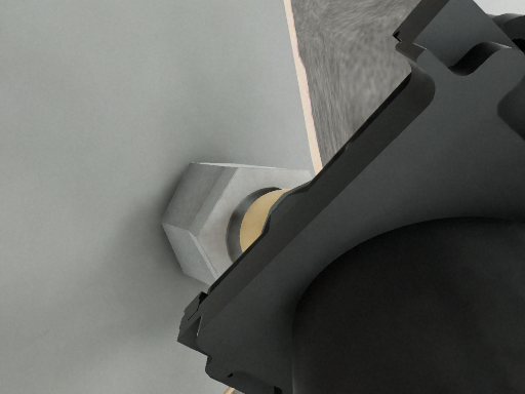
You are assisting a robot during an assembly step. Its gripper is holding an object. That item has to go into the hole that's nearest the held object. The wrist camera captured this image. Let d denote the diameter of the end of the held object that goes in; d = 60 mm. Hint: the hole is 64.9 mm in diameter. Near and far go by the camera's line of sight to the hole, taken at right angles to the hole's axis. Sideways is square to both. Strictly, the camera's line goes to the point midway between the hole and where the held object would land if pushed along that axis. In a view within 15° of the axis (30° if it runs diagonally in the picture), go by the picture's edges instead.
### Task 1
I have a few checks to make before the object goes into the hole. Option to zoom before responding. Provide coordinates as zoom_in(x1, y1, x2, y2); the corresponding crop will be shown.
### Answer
zoom_in(180, 110, 390, 320)
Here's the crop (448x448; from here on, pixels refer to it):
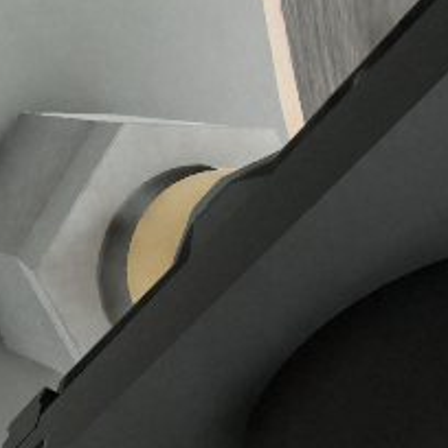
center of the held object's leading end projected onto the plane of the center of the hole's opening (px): x=205, y=258
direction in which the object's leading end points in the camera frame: [-0.38, -0.10, 0.92]
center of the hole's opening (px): x=196, y=266
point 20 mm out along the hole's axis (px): x=224, y=279
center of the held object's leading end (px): x=213, y=262
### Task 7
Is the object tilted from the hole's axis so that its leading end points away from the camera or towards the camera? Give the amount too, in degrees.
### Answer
0 degrees
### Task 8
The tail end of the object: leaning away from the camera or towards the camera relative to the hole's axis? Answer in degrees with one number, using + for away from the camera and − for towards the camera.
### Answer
0
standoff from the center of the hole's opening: 6 mm
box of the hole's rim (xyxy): [97, 164, 285, 367]
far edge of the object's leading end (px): x=285, y=293
